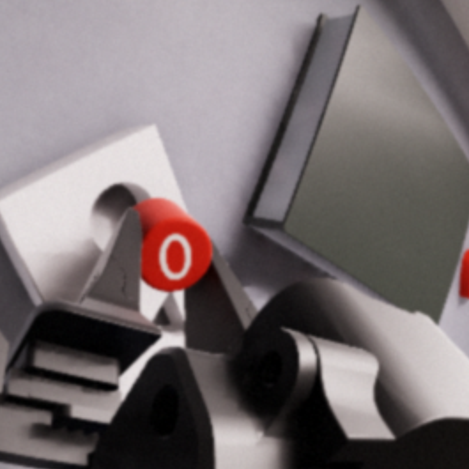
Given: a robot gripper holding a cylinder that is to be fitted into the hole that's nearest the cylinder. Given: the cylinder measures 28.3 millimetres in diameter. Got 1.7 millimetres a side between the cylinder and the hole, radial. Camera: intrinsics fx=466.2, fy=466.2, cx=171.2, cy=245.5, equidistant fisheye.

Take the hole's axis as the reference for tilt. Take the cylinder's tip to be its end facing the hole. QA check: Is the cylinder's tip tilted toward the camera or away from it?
The tip is tilted 11.4° away from the camera.

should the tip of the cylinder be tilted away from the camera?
no

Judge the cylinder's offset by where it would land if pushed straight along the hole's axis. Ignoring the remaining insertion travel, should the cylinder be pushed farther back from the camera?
No.

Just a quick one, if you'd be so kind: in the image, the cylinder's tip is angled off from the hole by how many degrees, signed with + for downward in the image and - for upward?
-14.5°

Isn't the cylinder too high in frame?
No
